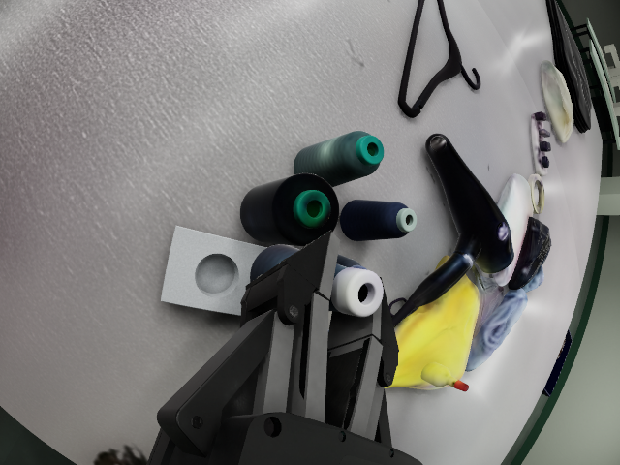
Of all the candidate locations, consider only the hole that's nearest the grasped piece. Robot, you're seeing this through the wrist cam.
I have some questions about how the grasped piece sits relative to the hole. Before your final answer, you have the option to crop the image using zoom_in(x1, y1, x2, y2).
zoom_in(180, 160, 430, 410)
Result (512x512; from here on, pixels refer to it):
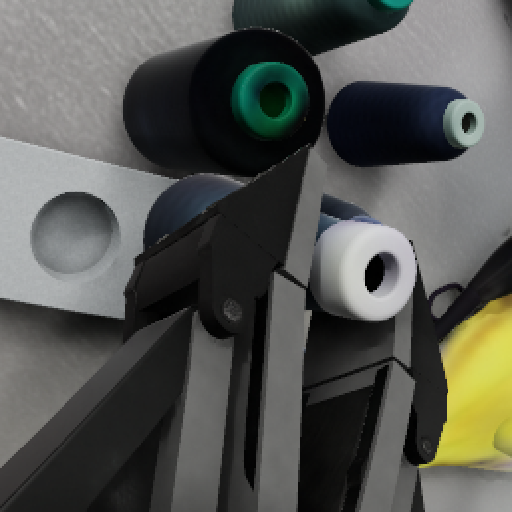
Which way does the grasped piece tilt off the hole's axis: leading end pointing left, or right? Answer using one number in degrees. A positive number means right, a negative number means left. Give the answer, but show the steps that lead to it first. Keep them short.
Leading end at (203, 238)
50 mm back along its center line: (280, 255)
If it were straight, that would be at (272, 270)
The difference has a component of 8.9 px right
At about 3.53 px/mm, that's 8.9 / 3.53 = 2.5 mm
Its rear end leans asin(2.5 / 50) = 3° that way, so its leading end points left
Answer: -3
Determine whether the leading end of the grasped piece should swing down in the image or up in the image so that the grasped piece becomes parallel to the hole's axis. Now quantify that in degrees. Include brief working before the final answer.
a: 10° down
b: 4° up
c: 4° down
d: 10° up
Leading end at (203, 238)
50 mm back along its center line: (280, 255)
If it were straight, that would be at (272, 270)
The difference has a component of 14.1 px up in the image
At about 3.82 px/mm, that's 14.1 / 3.82 = 3.7 mm
Its rear end leans asin(3.7 / 50) = 4° that way, so its leading end points down in the image
Answer: b
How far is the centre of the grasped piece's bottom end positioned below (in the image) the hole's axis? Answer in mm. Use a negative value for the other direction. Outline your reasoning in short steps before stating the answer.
Leading end at (203, 238), hole at (75, 238)
Gap along the axis ≈ 102.6 mm
Pushed straight in, it lands at (129, 203)
Its miss has a component of 32.2 px up in the image
Scale that way ≈ 2.08 px/mm
Offset = 32.2 / 2.08 = 15.5 mm
Answer: -15.5
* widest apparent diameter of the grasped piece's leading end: 129 px
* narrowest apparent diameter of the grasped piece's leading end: 118 px
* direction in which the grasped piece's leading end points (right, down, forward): [-0.48, 0.04, 0.87]
